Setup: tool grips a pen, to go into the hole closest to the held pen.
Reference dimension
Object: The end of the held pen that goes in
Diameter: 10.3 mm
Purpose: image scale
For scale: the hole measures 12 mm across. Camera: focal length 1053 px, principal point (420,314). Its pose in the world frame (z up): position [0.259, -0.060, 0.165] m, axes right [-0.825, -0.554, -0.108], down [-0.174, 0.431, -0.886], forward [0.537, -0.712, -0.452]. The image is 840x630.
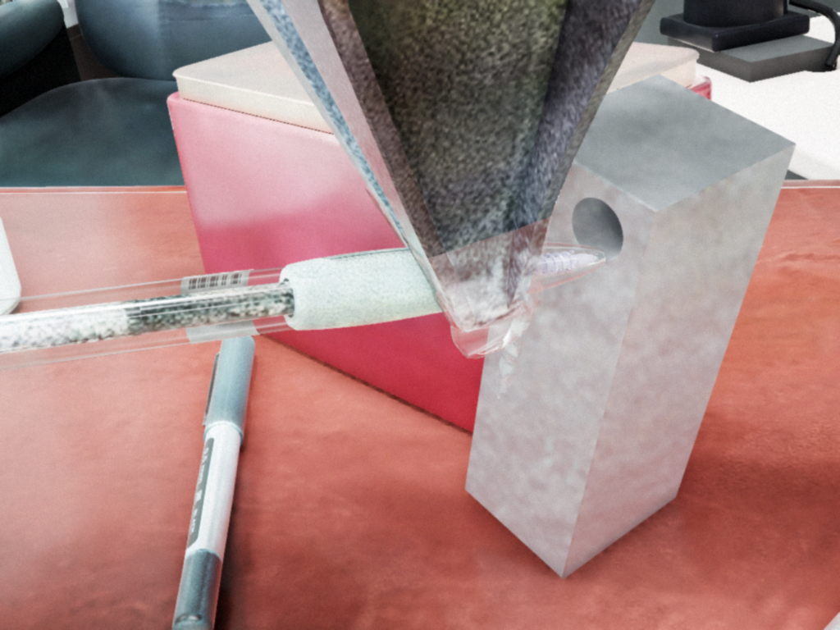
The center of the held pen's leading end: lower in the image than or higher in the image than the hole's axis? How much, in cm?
lower, 0.47 cm
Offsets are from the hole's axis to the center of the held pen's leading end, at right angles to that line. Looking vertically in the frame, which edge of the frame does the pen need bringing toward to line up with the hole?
The top edge
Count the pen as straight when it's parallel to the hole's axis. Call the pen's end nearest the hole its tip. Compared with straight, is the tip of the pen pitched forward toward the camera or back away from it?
The tip is pitched forward toward the camera.
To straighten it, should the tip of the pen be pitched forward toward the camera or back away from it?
The tip should be pitched back away from the camera.
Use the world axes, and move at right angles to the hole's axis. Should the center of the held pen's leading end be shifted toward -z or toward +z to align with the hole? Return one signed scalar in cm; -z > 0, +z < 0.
-0.10
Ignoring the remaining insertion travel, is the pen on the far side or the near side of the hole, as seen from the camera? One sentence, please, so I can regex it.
It is on the near side.
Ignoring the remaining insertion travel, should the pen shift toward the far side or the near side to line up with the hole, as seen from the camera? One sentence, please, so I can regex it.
It should shift toward the far side.
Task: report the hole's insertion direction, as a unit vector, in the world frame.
[-0.28, -0.96, 0.00]
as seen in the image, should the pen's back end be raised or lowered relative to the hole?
it should be lowered.
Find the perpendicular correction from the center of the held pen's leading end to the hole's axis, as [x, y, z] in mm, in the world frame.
[6.9, -2.0, 1.0]
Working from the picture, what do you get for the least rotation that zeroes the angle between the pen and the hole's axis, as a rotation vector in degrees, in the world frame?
[-9, 3, 15]
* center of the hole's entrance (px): (597,229)
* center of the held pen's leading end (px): (601,257)
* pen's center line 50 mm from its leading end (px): (325,293)
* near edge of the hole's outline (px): (618,218)
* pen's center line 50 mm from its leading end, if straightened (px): (372,373)
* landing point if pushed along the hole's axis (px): (628,244)
